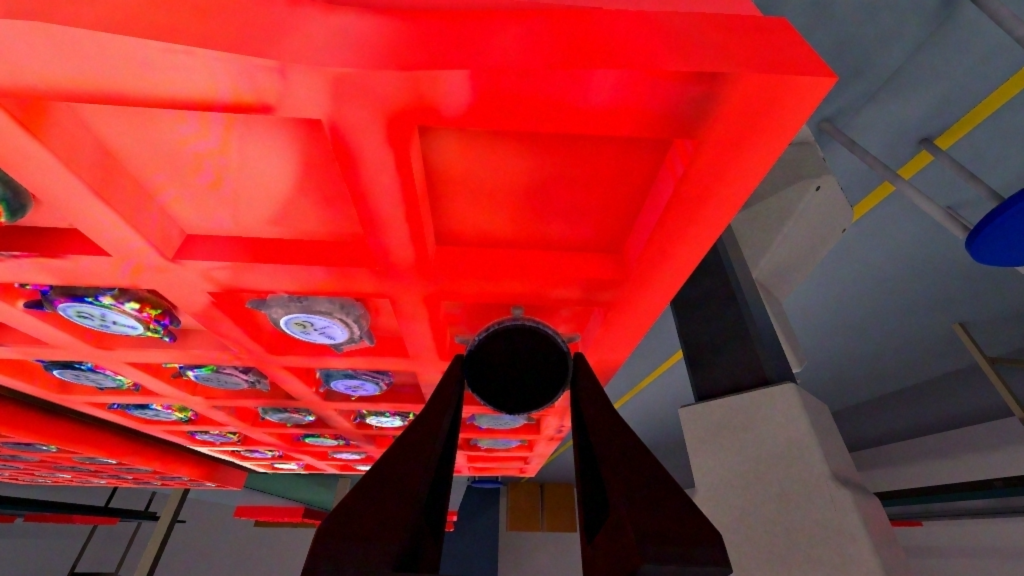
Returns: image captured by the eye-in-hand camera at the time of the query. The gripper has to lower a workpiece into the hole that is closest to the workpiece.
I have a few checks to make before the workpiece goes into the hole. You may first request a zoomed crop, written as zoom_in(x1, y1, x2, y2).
zoom_in(340, 160, 720, 540)
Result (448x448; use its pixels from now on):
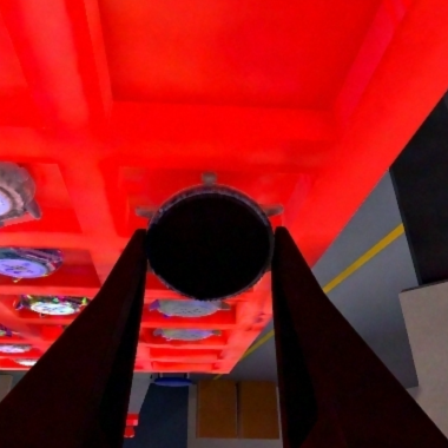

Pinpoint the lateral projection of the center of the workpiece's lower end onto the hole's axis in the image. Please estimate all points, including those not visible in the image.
[210, 240]

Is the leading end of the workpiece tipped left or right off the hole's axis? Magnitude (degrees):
left, 1°

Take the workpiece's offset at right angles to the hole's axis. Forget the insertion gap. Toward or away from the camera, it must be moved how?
Away from the camera

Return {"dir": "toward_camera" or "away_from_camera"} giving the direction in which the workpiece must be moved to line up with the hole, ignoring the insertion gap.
{"dir": "away_from_camera"}

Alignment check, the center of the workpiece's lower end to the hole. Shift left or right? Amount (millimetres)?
right, 0.4 mm

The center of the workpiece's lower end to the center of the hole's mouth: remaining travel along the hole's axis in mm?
13.0 mm

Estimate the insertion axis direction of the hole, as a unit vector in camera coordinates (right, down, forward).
[0.01, -0.83, 0.56]

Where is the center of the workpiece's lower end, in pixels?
[209, 233]

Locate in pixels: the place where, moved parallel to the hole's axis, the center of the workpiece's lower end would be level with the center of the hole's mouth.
[209, 200]

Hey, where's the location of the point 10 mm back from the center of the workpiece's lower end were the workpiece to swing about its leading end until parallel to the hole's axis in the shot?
[209, 260]

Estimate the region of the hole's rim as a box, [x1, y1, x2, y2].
[112, 165, 319, 239]

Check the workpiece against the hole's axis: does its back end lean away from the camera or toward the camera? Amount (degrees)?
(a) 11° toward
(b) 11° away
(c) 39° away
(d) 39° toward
d

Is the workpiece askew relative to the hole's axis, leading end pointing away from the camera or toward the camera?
away

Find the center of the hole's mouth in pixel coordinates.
[210, 207]

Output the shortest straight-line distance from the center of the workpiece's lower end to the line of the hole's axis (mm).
6.2 mm
